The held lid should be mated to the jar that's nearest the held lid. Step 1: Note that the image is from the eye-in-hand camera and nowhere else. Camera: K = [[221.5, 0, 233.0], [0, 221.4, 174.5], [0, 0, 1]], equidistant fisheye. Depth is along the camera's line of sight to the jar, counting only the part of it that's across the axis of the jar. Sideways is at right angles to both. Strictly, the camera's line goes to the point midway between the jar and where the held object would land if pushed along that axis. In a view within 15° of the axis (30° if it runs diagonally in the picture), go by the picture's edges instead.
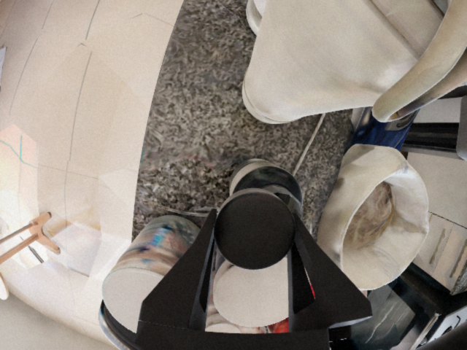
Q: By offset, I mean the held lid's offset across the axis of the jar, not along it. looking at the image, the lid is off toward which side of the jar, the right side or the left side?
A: the left side
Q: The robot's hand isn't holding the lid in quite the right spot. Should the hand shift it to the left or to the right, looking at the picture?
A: It should shift it to the right.
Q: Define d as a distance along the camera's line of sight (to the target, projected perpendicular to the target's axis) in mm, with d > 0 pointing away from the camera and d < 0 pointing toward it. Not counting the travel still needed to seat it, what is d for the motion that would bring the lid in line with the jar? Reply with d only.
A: 11.8
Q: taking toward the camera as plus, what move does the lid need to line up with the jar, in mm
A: -11.8 mm
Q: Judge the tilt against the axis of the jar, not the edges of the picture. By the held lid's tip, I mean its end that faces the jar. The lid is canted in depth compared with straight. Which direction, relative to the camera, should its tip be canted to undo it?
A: Toward the camera
